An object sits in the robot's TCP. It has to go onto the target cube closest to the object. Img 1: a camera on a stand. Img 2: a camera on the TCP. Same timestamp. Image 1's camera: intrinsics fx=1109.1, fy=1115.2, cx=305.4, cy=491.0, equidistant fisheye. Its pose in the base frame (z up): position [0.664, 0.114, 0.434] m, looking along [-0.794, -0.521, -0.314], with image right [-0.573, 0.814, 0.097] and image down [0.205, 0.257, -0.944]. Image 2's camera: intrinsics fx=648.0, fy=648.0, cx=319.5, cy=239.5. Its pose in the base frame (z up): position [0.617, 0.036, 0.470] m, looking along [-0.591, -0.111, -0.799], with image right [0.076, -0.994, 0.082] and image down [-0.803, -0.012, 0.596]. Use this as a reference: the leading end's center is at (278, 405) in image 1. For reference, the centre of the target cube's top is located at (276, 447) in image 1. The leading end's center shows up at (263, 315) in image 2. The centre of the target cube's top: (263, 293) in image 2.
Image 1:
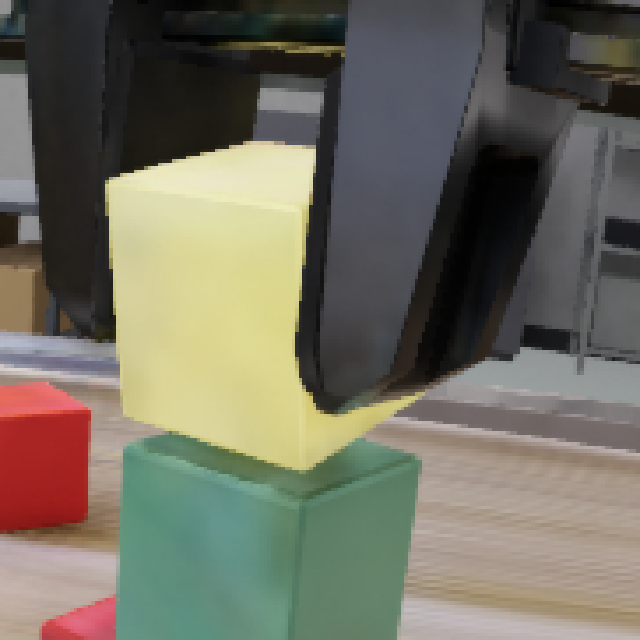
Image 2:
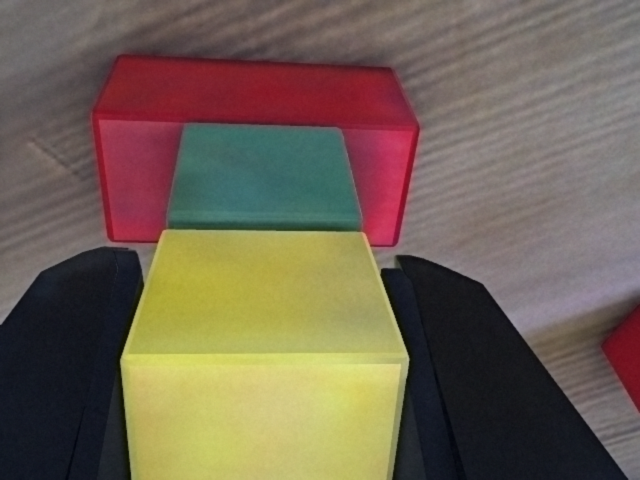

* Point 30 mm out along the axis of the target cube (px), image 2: (267, 457)

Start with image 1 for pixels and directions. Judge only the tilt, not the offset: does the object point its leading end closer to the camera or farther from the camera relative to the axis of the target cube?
Farther

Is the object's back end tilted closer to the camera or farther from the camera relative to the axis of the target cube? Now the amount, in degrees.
10° closer
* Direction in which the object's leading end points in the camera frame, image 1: [0.01, 0.88, 0.47]
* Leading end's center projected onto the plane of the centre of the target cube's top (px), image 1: (274, 448)
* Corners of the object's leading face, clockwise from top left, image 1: (120, 417), (257, 350), (430, 393), (305, 476)

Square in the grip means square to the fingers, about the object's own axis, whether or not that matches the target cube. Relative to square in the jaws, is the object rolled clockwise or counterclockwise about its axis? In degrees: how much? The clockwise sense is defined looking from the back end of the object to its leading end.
0°
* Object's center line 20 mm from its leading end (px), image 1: (275, 254)
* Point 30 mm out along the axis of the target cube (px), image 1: (298, 217)
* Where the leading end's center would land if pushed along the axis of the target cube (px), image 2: (263, 290)
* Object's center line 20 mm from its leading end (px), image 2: (264, 402)
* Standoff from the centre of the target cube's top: 5.9 mm

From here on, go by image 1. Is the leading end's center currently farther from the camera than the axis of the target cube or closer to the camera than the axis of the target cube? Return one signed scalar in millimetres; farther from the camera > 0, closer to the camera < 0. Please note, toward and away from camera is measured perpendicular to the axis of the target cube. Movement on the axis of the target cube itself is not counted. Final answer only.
-0.6
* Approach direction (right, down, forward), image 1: [-0.10, 0.94, 0.31]
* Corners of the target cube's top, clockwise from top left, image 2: (163, 215), (365, 218), (345, 357), (175, 358)

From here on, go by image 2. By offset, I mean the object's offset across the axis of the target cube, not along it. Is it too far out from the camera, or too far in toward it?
Too far in toward the camera, 0.7 mm.

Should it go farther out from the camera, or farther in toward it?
Farther out from the camera, 0.7 mm.
